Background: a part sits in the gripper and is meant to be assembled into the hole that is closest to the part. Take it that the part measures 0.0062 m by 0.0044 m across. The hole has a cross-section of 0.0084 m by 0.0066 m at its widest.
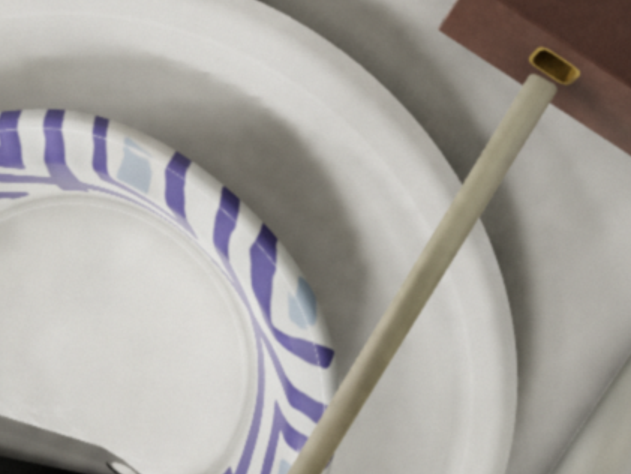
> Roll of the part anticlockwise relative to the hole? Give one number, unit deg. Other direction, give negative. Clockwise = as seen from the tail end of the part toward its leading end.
8
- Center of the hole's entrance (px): (554, 66)
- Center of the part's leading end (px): (542, 83)
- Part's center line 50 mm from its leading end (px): (413, 294)
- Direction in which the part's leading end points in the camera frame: [0.53, -0.83, 0.15]
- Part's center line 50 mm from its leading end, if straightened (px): (414, 295)
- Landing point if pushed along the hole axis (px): (553, 65)
